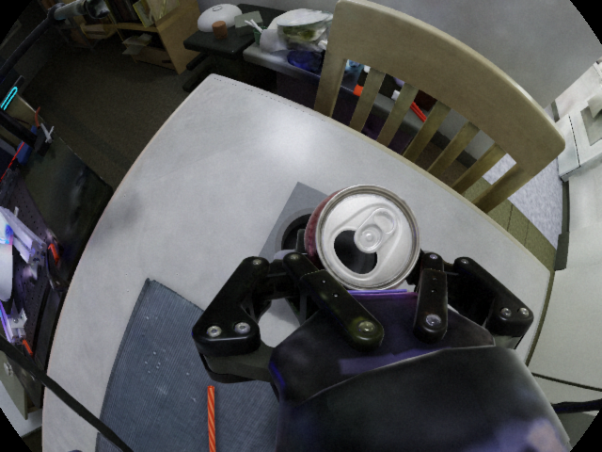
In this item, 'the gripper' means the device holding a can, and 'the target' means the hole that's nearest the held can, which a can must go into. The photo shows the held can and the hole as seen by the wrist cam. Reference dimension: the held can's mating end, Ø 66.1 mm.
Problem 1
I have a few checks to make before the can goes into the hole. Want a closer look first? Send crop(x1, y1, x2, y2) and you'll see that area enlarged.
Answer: crop(240, 170, 420, 350)
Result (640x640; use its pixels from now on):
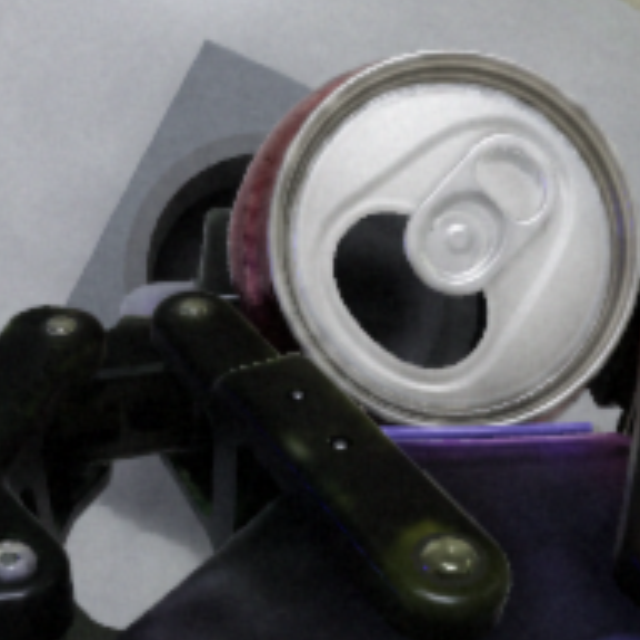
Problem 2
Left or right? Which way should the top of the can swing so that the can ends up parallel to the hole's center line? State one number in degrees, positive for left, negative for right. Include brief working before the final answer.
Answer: Bottom at x=358, y=306
50 mm back along its center line: x=387, y=288
If it were straight, that would be at x=401, y=281
The difference has a component of 14.3 px left
At about 4.41 px/mm, that's 14.3 / 4.41 = 3.2 mm
Its top leans asin(3.2 / 50) = 4° that way, so its bottom points right
Answer: -4
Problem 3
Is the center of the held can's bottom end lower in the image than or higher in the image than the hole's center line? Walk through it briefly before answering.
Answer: Bottom at x=358, y=306, hole at x=266, y=269
Gap along the axis ≈ 3.2 mm
Pushed straight in, it lands at x=356, y=307
Its miss has a component of 38.9 px down in the image
Scale that way ≈ 3.57 px/mm
Offset = 38.9 / 3.57 = 10.9 mm
Answer: Lower
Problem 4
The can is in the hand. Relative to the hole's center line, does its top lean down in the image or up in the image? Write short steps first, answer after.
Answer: Bottom at x=358, y=306
50 mm back along its center line: x=387, y=288
If it were straight, that would be at x=401, y=281
The difference has a component of 7.1 px down in the image
At about 4.54 px/mm, that's 7.1 / 4.54 = 1.6 mm
Its top leans asin(1.6 / 50) = 2° that way, so its bottom points up in the image
Answer: Down
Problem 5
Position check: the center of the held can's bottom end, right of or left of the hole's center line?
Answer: Right
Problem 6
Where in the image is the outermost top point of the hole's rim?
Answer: x=265, y=152
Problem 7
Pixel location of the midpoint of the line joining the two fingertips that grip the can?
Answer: x=397, y=241
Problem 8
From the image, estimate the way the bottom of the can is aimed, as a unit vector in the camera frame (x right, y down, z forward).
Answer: [0.04, 0.20, 0.98]
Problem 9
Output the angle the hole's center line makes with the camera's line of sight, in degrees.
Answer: 10°
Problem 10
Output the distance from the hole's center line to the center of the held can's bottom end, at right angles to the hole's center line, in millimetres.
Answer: 27.3 mm
